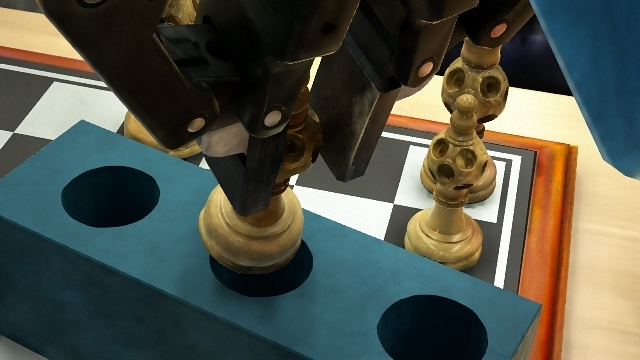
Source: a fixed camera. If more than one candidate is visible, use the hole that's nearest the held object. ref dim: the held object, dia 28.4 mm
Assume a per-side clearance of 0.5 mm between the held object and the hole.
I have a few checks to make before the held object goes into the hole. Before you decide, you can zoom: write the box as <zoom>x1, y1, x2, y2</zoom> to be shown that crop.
<zoom>120, 90, 370, 340</zoom>
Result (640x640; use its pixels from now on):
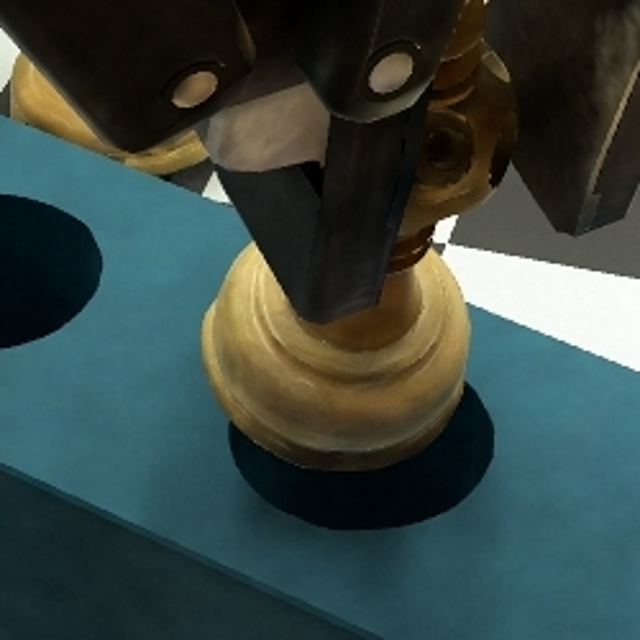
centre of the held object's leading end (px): x=333, y=361
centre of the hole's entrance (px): x=362, y=436
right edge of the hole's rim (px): x=497, y=437
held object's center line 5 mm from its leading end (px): x=340, y=336
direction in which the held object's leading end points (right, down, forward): [-0.20, 0.58, 0.79]
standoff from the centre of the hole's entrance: 12.6 mm
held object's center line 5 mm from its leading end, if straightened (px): x=333, y=326
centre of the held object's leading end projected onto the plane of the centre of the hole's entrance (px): x=332, y=448

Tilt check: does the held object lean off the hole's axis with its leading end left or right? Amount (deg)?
8° left

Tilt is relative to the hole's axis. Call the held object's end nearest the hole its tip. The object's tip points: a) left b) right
a

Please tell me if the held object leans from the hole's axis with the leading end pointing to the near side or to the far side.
far side

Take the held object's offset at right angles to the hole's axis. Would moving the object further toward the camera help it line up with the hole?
No

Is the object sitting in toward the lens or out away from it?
in
